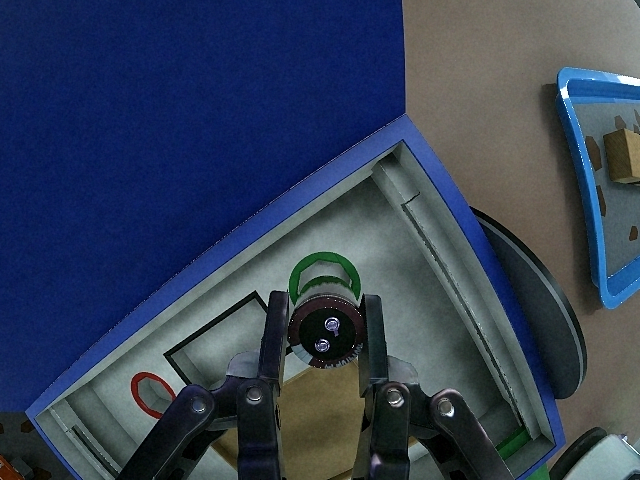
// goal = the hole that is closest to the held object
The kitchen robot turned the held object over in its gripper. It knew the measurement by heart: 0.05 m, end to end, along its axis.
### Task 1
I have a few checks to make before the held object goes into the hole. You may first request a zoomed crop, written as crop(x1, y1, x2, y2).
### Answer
crop(270, 220, 400, 350)
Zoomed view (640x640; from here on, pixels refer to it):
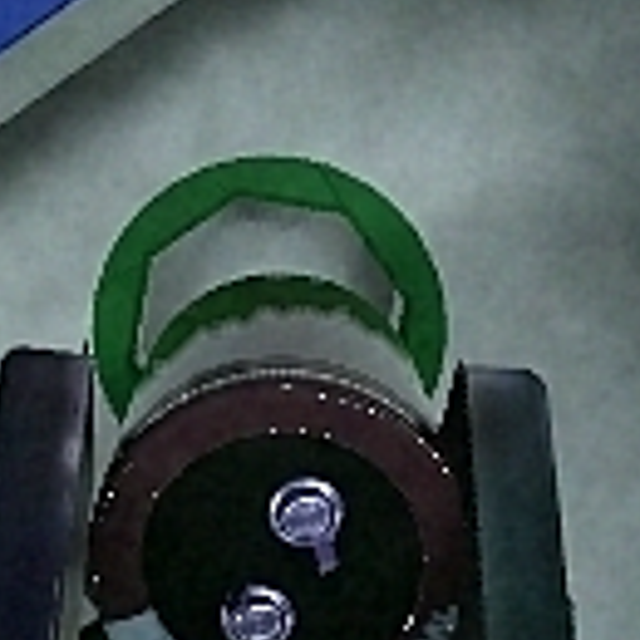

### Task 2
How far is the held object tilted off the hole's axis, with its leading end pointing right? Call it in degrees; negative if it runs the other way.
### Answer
1

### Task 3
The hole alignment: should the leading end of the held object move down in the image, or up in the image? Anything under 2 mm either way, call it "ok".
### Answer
Up

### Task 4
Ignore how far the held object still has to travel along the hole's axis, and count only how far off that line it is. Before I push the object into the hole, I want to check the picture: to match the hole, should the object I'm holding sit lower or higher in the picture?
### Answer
higher

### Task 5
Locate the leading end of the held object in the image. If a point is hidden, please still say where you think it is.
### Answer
(279,407)

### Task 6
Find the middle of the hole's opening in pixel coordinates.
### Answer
(269,332)

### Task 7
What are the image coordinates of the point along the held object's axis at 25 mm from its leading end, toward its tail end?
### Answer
(280,481)

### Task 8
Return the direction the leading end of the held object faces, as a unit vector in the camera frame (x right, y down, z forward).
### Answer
[0.02, -0.06, 1.00]

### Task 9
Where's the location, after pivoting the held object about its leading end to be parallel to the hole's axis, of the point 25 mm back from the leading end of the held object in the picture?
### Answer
(286,472)

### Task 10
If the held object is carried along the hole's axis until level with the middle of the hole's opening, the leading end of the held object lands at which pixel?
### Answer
(273,364)

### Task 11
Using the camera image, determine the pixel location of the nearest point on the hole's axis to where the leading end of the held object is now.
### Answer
(273,372)
